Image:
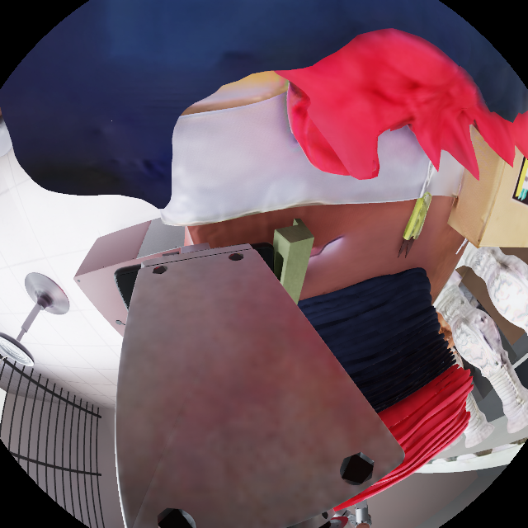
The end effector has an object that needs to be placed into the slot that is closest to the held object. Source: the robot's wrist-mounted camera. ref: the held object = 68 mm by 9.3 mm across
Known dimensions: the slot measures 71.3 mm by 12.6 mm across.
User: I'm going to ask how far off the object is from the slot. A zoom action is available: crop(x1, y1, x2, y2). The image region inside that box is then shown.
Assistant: crop(110, 110, 390, 390)
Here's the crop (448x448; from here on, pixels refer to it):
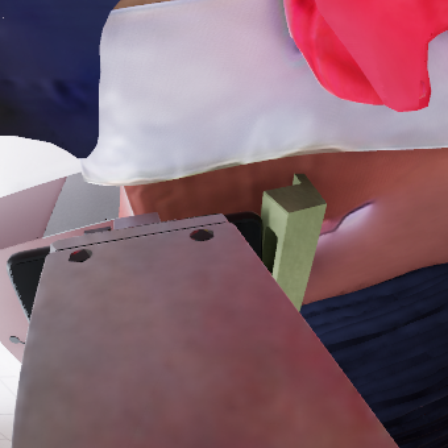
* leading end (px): (260, 262)
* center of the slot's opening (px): (265, 276)
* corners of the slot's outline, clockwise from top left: (266, 223), (278, 236), (264, 320), (255, 308)
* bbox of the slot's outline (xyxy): [255, 223, 278, 320]
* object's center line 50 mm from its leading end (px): (177, 279)
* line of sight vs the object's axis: 70°
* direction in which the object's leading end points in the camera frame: [0.93, -0.18, 0.31]
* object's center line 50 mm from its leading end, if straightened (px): (181, 287)
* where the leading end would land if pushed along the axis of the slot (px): (265, 261)
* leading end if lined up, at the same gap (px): (260, 278)

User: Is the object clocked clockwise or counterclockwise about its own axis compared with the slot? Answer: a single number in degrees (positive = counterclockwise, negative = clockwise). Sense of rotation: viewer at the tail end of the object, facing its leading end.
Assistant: +9

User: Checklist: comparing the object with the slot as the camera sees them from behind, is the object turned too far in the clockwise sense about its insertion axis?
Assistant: No

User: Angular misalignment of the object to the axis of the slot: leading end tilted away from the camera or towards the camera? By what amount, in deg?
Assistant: towards, 6°

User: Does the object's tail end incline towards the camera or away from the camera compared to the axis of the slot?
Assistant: away

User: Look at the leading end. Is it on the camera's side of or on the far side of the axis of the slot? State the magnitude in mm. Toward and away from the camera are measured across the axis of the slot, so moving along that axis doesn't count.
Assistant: camera's side, 7.1 mm

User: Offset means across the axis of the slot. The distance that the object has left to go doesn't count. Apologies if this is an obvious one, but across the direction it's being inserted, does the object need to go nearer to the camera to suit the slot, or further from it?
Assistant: further

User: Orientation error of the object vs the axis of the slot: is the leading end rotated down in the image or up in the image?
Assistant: down

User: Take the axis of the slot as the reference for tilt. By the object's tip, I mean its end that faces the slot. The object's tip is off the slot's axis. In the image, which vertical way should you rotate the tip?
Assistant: Up
